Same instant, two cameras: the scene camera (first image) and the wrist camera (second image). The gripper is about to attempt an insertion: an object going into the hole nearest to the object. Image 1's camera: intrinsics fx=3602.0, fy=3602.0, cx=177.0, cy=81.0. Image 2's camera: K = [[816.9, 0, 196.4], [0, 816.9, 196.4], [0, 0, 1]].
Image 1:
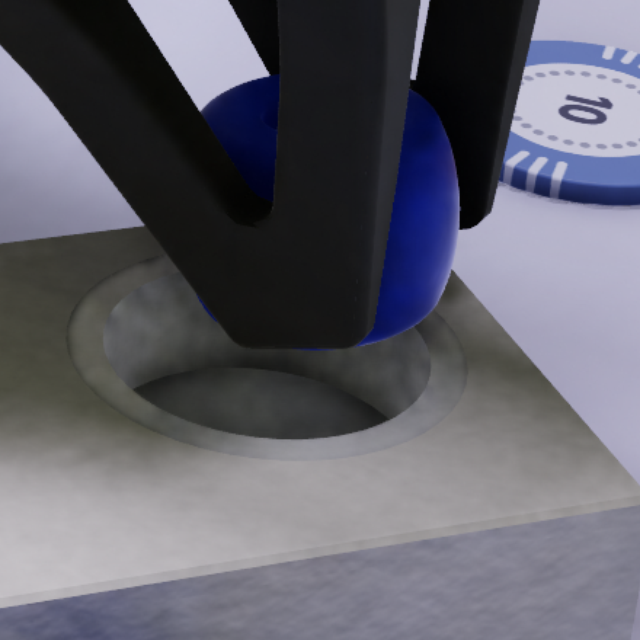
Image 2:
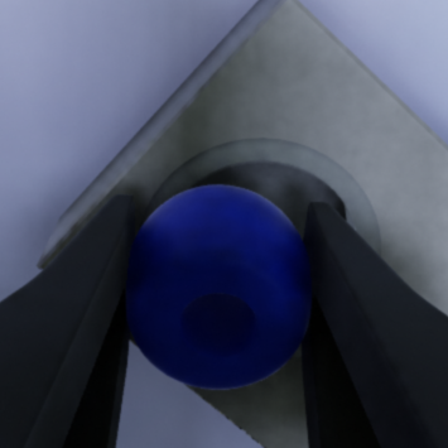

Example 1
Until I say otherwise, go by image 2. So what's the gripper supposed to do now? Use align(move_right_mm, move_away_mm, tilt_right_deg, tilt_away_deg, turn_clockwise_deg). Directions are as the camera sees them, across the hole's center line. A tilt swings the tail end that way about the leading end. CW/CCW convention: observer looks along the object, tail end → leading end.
align(6.5, 3.3, 1, -8, 0)
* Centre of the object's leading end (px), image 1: (320, 302)
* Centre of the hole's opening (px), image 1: (267, 348)
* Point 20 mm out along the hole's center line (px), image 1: (286, 175)
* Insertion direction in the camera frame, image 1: [-0.09, 0.89, 0.46]
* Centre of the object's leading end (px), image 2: (217, 248)
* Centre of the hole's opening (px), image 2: (258, 256)
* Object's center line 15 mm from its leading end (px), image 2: (218, 301)
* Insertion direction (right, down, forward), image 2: [0.01, -0.32, 0.95]
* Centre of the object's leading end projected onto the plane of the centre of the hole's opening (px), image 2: (217, 242)
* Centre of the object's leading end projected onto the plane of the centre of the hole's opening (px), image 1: (317, 326)

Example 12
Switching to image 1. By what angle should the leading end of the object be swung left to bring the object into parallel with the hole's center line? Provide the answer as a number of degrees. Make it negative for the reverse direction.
7.5

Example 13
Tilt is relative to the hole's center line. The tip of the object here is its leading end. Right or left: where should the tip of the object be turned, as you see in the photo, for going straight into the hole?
left

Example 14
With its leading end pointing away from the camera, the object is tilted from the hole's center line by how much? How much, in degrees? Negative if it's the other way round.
-3.4

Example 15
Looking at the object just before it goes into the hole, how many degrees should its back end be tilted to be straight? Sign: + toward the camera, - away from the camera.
+3.4°
